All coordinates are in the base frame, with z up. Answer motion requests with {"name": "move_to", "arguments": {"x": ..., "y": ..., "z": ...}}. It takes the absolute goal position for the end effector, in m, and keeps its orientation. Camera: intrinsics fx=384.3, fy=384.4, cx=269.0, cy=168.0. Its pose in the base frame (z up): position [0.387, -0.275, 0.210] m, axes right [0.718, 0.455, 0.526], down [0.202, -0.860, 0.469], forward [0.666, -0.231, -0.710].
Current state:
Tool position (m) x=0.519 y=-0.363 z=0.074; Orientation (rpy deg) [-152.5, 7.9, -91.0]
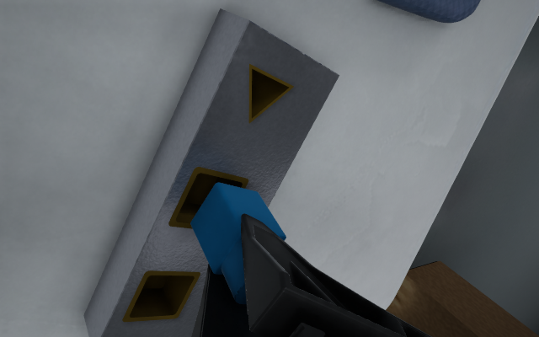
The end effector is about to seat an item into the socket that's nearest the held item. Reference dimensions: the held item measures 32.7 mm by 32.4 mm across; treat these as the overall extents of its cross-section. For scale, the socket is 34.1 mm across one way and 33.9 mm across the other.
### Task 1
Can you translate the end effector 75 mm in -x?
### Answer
{"name": "move_to", "arguments": {"x": 0.444, "y": -0.363, "z": 0.074}}
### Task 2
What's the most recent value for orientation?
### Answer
[-152.5, 7.9, -91.0]
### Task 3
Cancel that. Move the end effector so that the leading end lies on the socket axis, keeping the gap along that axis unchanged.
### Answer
{"name": "move_to", "arguments": {"x": 0.515, "y": -0.366, "z": 0.074}}
